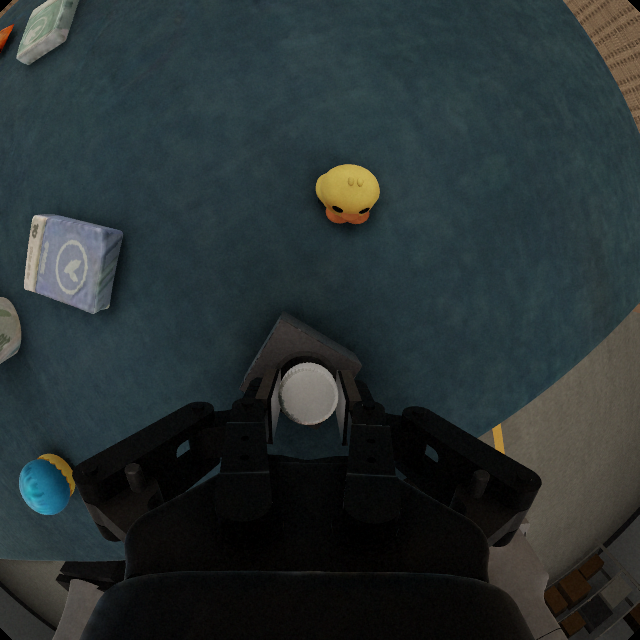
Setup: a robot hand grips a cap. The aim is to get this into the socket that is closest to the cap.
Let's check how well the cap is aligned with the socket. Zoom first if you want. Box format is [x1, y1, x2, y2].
[240, 340, 340, 440]
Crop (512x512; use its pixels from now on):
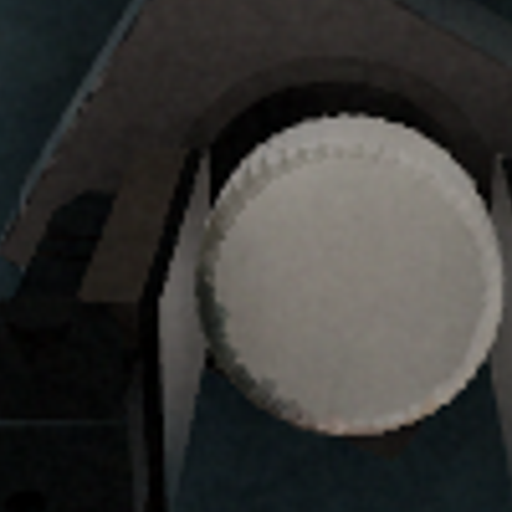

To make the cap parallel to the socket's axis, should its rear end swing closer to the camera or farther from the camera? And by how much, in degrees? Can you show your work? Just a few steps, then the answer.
If it were straight, the cap would be seen about 24° from end-on
It's seen about 11° from end-on
Its rear end leans 24 - 11 = 13° closer to the camera, so its leading end points farther from the camera
Answer: 13° farther
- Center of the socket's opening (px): [332, 216]
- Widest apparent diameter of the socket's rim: 285 px
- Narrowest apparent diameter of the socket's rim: 260 px
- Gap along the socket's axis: 7.2 mm
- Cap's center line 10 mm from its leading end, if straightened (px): [353, 298]
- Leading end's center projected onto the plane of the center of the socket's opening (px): [347, 229]
